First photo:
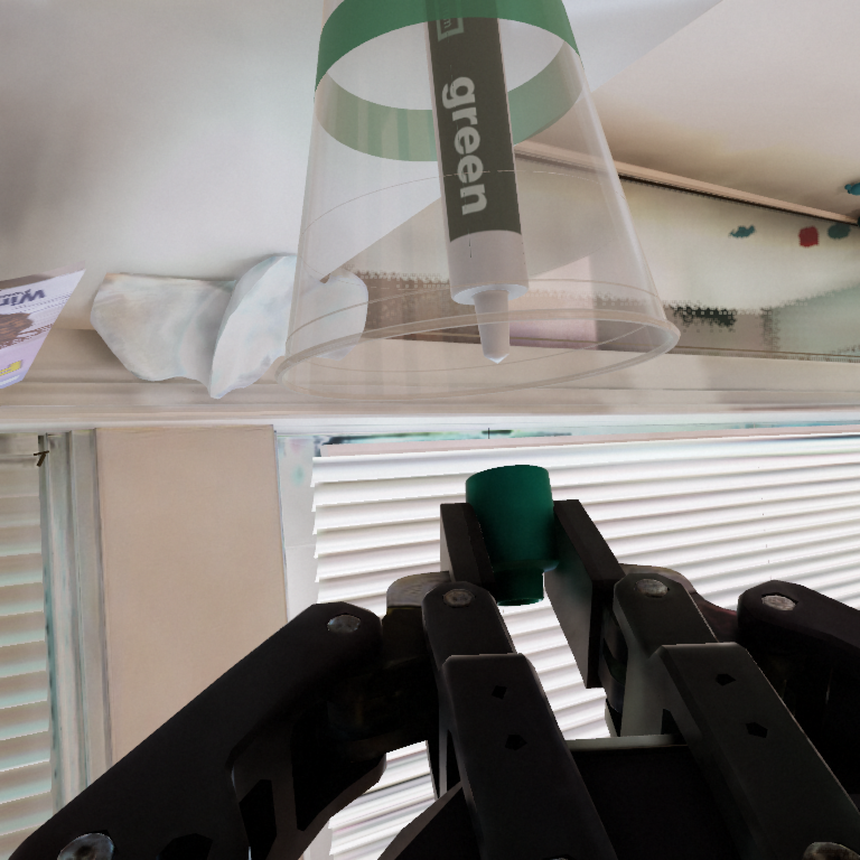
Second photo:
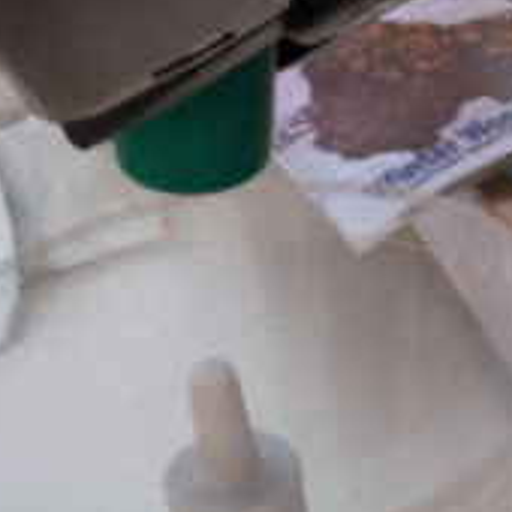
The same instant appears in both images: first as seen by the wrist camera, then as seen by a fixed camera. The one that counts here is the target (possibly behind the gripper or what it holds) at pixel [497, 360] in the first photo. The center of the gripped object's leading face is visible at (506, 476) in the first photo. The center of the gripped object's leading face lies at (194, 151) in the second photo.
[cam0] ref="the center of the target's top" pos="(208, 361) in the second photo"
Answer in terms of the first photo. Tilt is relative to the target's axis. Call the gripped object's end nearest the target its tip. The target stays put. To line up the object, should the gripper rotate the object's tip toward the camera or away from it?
Rotate the tip 16° toward the camera.
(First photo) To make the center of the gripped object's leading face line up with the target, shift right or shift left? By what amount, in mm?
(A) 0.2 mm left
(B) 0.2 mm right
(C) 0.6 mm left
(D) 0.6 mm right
D
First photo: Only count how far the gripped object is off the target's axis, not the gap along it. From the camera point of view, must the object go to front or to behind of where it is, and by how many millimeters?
To behind, 5.4 mm
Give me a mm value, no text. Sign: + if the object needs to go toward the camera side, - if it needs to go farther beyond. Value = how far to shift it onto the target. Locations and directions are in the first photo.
-5.4
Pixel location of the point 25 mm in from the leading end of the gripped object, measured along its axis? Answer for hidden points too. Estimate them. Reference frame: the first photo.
(517, 591)
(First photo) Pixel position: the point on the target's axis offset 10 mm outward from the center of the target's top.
(501, 404)
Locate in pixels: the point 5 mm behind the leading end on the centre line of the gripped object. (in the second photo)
(192, 108)
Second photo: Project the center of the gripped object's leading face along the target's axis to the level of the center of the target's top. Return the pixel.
(245, 369)
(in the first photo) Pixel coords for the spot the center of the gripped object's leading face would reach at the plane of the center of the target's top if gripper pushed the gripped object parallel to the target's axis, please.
(494, 356)
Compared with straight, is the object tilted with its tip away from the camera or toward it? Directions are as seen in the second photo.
It's tilted with its tip away from the camera.
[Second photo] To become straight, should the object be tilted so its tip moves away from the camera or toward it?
It should be tilted so its tip moves toward the camera.
